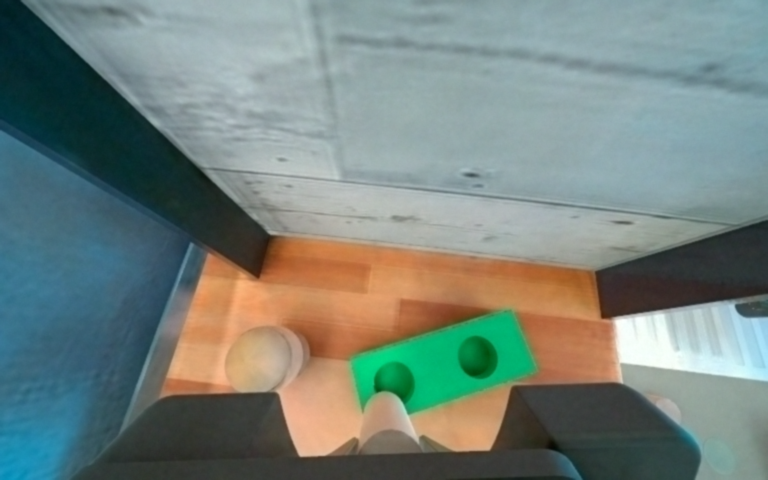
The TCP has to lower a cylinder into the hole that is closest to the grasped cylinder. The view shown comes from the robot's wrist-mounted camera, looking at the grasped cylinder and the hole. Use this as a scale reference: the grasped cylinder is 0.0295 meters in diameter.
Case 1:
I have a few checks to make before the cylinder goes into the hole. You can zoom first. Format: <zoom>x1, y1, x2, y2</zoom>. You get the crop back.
<zoom>270, 260, 490, 480</zoom>
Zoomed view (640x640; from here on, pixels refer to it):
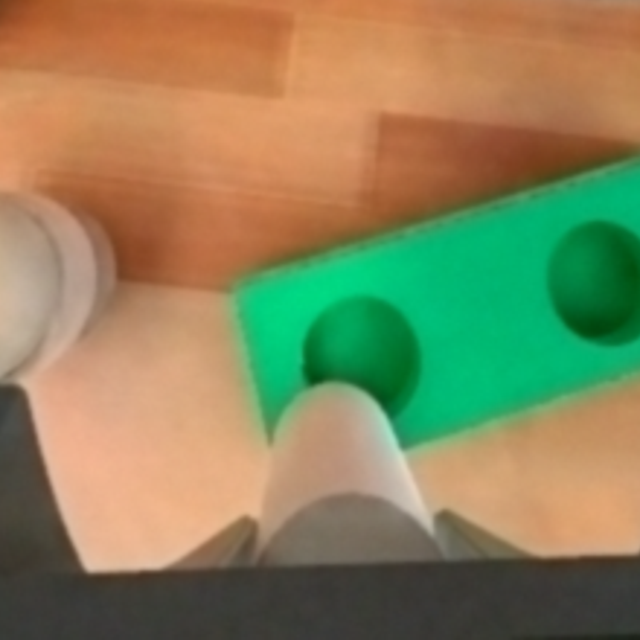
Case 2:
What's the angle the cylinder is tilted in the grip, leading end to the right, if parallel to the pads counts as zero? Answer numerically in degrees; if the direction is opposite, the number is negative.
-1
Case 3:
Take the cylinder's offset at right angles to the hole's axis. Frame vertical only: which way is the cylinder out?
Toward the bottom
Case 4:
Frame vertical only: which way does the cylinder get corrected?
Toward the top
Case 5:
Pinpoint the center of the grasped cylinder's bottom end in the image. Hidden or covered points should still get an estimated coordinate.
(333, 450)
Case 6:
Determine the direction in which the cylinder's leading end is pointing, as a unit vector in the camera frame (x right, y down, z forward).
[-0.03, 0.34, 0.94]
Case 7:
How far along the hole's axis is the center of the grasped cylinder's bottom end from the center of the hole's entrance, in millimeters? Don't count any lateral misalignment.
Unclear from nearly end-on: about 0 to 7 mm. A look from the side would help.
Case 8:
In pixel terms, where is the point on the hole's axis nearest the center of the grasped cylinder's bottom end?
(361, 362)
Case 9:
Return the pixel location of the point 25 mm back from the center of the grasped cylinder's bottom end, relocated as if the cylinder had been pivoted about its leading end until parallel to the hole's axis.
(335, 483)
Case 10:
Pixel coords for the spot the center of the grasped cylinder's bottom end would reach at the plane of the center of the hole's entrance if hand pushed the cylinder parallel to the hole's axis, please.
(333, 448)
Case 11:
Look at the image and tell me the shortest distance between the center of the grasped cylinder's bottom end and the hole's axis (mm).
21
